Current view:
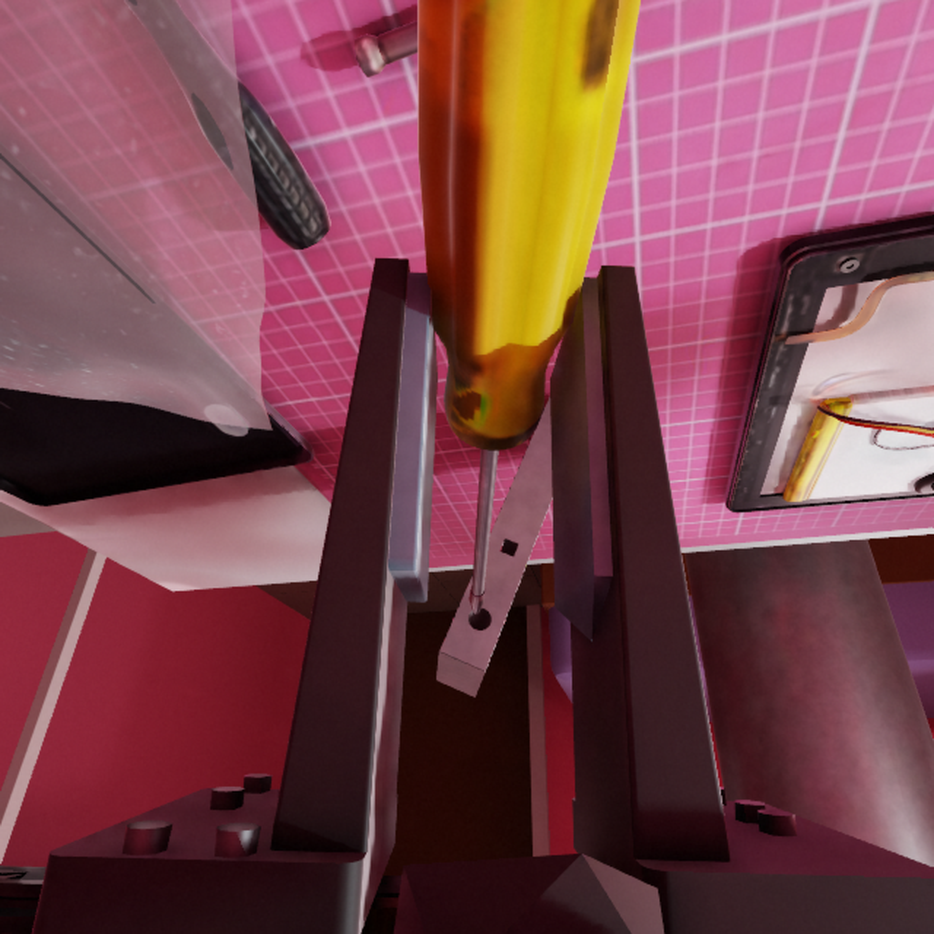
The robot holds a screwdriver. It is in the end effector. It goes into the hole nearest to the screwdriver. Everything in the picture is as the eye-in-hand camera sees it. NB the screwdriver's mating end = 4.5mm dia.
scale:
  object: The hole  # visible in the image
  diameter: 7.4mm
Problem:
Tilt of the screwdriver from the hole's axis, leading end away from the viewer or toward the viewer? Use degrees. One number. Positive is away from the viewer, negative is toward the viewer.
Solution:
-1
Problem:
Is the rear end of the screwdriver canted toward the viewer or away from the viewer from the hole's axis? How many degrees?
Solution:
1° away
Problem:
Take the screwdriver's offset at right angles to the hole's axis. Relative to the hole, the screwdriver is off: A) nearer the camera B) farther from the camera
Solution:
A
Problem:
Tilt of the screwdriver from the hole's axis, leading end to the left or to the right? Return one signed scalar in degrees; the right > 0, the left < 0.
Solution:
3
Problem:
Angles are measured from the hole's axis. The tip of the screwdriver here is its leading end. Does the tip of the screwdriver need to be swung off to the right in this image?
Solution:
No.
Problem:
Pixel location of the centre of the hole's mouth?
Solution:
(479, 619)
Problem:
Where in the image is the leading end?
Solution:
(476, 610)
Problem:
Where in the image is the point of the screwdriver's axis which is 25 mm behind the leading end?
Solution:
(478, 578)
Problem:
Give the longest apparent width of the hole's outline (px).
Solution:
23
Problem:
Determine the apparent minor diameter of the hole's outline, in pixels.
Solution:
22
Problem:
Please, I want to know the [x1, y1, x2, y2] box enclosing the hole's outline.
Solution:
[468, 607, 491, 630]
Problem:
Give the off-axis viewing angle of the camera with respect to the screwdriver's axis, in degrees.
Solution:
20
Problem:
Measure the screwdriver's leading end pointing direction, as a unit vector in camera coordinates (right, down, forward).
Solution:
[-0.01, 0.54, 0.84]
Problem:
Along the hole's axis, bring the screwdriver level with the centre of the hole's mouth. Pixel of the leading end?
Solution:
(472, 625)
